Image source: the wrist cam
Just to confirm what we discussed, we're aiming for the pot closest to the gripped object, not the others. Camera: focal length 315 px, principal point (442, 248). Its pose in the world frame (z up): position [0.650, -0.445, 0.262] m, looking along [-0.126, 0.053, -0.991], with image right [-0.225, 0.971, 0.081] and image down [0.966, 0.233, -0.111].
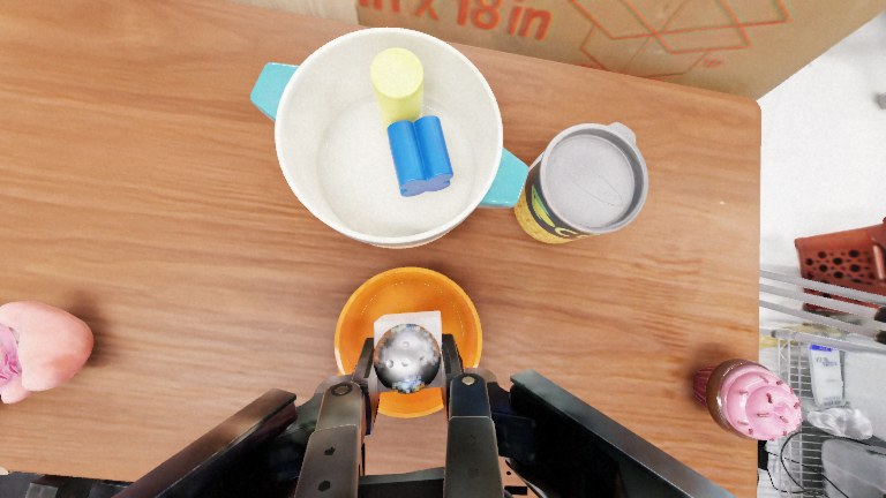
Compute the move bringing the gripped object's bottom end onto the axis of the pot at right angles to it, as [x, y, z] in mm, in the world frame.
[0.2, -2.2, 0.0]
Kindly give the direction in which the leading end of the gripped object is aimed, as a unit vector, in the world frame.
[0.09, 0.04, -1.00]
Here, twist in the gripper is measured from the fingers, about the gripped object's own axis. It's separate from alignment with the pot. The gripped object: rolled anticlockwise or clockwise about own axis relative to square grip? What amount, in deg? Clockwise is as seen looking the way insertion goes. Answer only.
1 deg anticlockwise
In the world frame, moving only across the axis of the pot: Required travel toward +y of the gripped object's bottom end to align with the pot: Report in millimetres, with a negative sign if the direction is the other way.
-2
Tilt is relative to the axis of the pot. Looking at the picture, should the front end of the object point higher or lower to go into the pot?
higher
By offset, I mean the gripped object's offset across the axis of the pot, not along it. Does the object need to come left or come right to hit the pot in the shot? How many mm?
Left, 2 mm
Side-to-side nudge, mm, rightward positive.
-2 mm
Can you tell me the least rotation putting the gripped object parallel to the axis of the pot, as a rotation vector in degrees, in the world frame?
[-2, 5, 0]
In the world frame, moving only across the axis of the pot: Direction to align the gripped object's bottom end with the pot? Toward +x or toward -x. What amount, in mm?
0 mm
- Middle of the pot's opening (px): (409, 340)
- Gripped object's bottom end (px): (413, 342)
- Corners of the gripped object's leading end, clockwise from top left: (382, 314), (440, 310), (444, 370), (384, 376)
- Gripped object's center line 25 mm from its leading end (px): (411, 346)
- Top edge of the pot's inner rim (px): (410, 271)
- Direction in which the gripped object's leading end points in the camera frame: [-0.06, 0.20, 0.98]
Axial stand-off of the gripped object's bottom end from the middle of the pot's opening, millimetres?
Hard to tell from nearly end-on: roughly 0 to 7 mm. A side view would settle it.
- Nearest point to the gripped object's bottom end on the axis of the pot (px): (409, 341)
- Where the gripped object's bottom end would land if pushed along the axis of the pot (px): (413, 341)
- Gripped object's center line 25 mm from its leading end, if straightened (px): (412, 351)
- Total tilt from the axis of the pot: 6 deg
